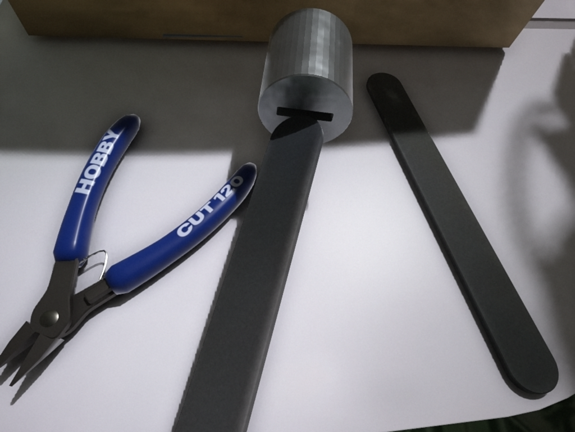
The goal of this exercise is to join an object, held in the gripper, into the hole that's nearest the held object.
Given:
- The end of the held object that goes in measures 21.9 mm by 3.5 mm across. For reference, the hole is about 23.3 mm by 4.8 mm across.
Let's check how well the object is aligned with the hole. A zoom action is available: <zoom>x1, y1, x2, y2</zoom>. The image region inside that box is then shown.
<zoom>190, 90, 410, 310</zoom>
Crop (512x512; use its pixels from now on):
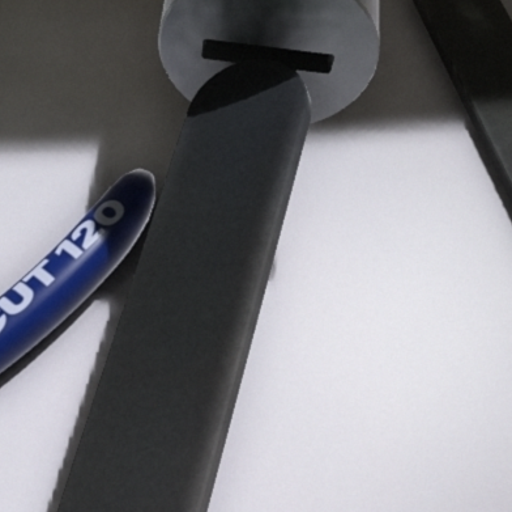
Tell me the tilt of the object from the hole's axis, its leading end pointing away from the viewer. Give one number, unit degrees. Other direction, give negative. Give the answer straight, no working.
-9
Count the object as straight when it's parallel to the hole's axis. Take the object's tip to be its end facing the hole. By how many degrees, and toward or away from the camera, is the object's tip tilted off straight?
9 degrees, toward the camera.
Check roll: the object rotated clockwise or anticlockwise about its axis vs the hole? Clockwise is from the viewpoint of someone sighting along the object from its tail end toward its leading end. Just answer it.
Anticlockwise
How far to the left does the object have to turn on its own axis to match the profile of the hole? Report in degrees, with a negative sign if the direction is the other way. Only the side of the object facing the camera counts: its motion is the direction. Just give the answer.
-23
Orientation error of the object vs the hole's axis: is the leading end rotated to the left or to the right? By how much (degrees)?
10° right
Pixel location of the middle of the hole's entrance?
[267, 56]
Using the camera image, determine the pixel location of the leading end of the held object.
[262, 63]
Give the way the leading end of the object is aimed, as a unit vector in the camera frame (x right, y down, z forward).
[0.26, -0.90, 0.34]
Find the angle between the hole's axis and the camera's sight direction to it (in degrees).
45
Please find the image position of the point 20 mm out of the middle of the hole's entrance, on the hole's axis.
[260, 145]
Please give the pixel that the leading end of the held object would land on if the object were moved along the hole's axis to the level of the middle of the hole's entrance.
[263, 58]
